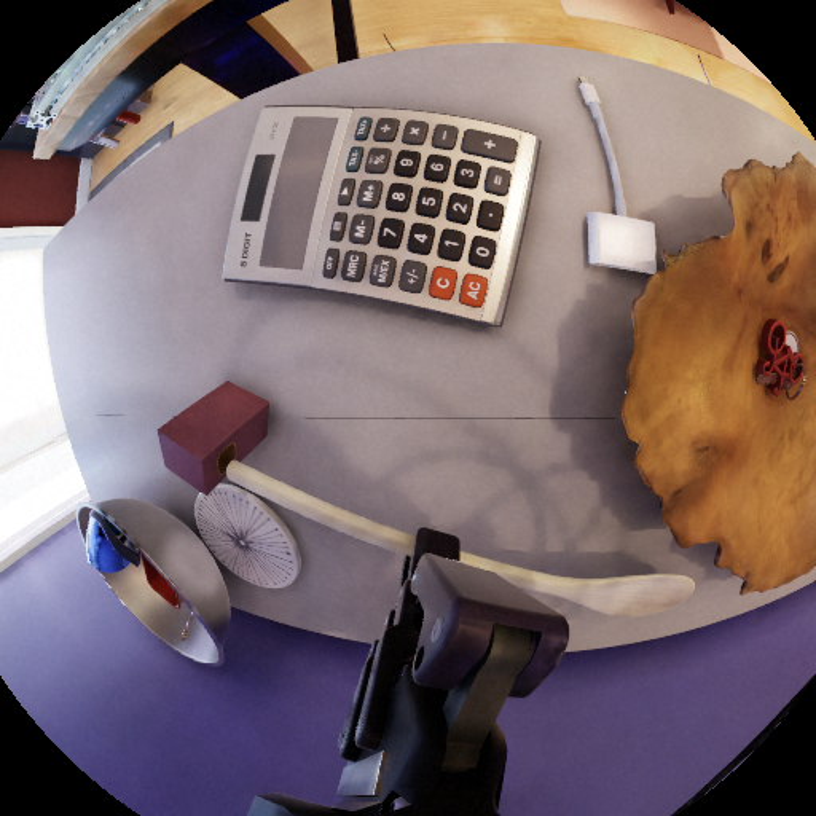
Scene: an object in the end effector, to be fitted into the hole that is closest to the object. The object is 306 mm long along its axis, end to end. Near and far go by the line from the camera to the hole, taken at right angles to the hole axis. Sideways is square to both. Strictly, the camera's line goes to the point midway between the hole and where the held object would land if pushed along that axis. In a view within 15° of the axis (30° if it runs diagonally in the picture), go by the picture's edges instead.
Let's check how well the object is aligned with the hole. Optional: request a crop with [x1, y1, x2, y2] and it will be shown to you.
[150, 370, 310, 530]
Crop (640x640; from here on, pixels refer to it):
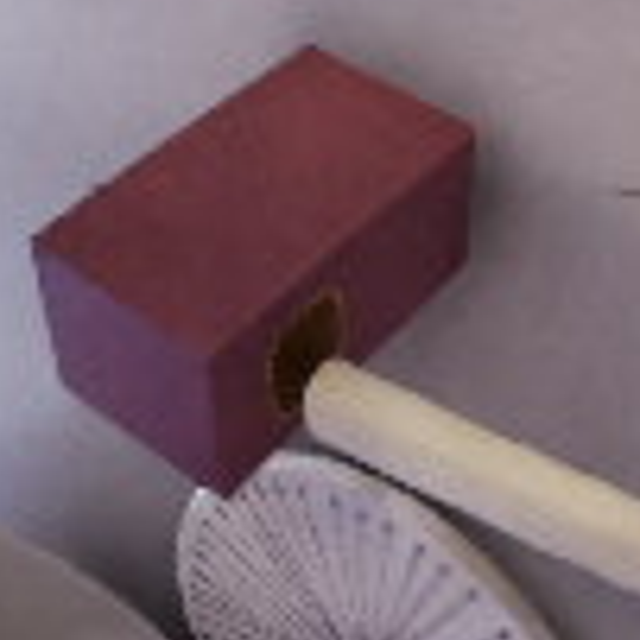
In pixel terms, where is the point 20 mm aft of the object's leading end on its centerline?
(446, 453)
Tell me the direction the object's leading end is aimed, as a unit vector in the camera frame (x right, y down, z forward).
[-0.94, -0.33, 0.01]
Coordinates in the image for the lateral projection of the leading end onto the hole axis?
(344, 377)
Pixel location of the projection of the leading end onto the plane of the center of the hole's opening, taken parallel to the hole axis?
(281, 371)
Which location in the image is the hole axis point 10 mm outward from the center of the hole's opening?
(363, 388)
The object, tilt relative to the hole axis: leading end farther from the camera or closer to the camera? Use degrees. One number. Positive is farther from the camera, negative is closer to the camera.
-1
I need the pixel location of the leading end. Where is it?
(319, 394)
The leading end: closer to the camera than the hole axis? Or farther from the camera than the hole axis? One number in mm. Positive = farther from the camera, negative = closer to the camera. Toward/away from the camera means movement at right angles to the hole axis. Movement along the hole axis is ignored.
-4.3
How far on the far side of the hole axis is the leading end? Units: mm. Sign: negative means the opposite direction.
-4.3
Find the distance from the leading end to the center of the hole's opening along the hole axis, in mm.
6.6
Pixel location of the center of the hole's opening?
(307, 355)
